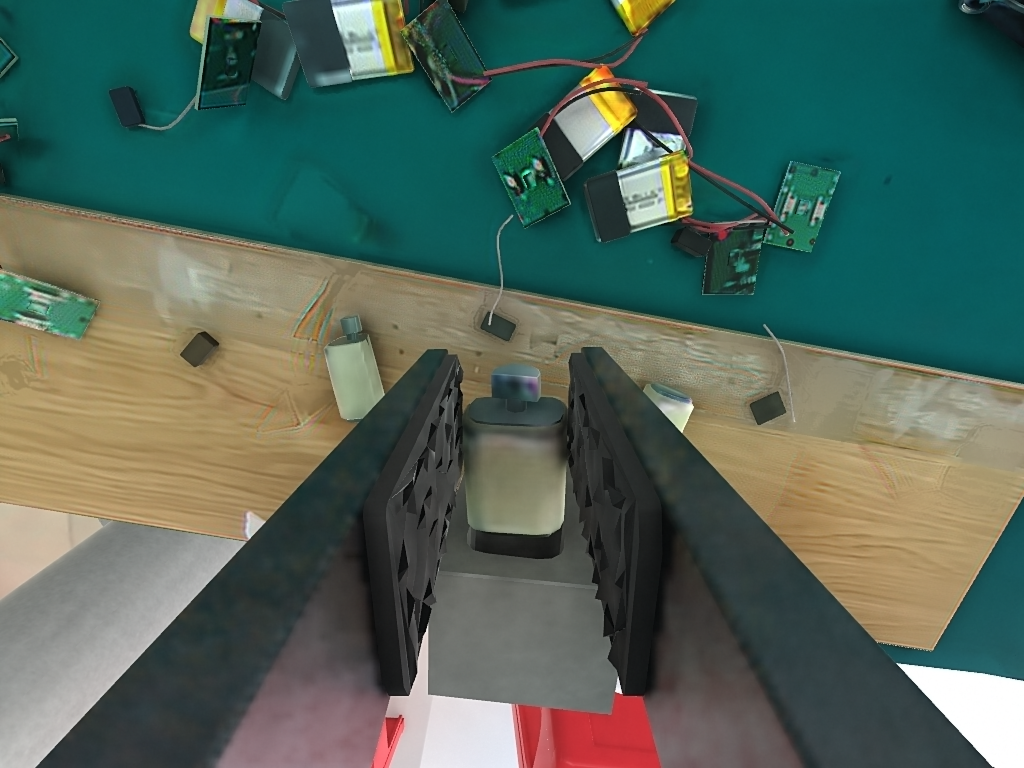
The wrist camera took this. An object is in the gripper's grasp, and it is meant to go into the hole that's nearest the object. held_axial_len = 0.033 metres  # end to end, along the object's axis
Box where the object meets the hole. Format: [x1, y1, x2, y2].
[410, 300, 710, 600]
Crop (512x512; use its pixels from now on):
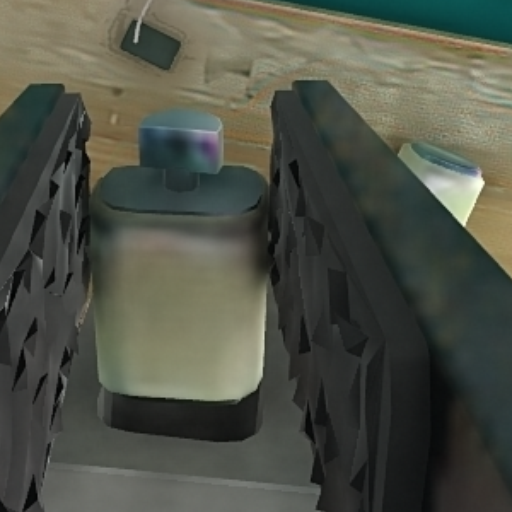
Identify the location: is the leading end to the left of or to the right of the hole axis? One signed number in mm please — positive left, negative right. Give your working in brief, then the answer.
Leading end at [181, 374], hole at [182, 402]
Gap along the axis ≈ 5.5 mm
Pushed straight in, it lands at [178, 412]
Its miss has a component of 2.7 px left
Scale that way ≈ 7.86 px/mm
Offset = 2.7 / 7.86 = 0.3 mm
So: 0.3
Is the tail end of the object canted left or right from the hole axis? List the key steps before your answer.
Leading end at [181, 374]
30 mm back along its center line: [180, 154]
If it were straight, that would be at [197, 145]
The difference has a component of 16.8 px left
At about 9.05 px/mm, that's 16.8 / 9.05 = 1.9 mm
Its tail end leans asin(1.9 / 30) = 4° that way, so its leading end points right
So: left
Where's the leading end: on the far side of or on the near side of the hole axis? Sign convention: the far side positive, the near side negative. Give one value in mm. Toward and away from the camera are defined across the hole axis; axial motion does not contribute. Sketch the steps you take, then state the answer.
Leading end at [181, 374], hole at [182, 402]
Gap along the axis ≈ 5.5 mm
Pushed straight in, it lands at [178, 412]
Its miss has a component of 10.2 px to the near side
Scale that way ≈ 4.89 px/mm
Offset = 10.2 / 4.89 = 2.1 mm
So: -2.1
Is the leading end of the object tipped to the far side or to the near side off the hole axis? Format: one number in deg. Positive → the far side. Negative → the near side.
6
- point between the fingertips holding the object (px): [179, 183]
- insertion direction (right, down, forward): [-0.06, 0.95, 0.31]
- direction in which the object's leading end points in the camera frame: [0.01, 0.92, 0.40]
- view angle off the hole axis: 54°
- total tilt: 7°
